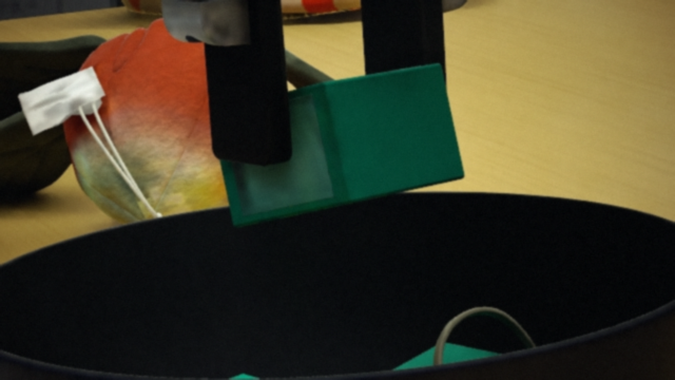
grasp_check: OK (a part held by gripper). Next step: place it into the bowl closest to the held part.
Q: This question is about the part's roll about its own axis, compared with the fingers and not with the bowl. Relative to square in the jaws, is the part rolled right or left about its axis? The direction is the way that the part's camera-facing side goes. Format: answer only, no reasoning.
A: right
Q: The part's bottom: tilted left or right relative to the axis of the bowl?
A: right
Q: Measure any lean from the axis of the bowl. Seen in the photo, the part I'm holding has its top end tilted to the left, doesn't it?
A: Yes
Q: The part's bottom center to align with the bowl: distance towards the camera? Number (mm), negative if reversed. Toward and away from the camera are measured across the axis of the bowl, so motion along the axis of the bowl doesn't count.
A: +10
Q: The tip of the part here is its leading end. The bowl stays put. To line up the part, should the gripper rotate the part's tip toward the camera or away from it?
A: Rotate the tip 12° away from the camera.
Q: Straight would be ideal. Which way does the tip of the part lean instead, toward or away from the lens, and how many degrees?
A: Toward the lens, 12°
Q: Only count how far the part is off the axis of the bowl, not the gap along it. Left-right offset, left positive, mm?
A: -5 mm
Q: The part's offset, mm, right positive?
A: 5 mm
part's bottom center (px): (350, 203)
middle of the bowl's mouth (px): (332, 273)
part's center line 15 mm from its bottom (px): (336, 138)
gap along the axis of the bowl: 13 mm
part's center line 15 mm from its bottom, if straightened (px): (345, 137)
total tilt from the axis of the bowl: 14°
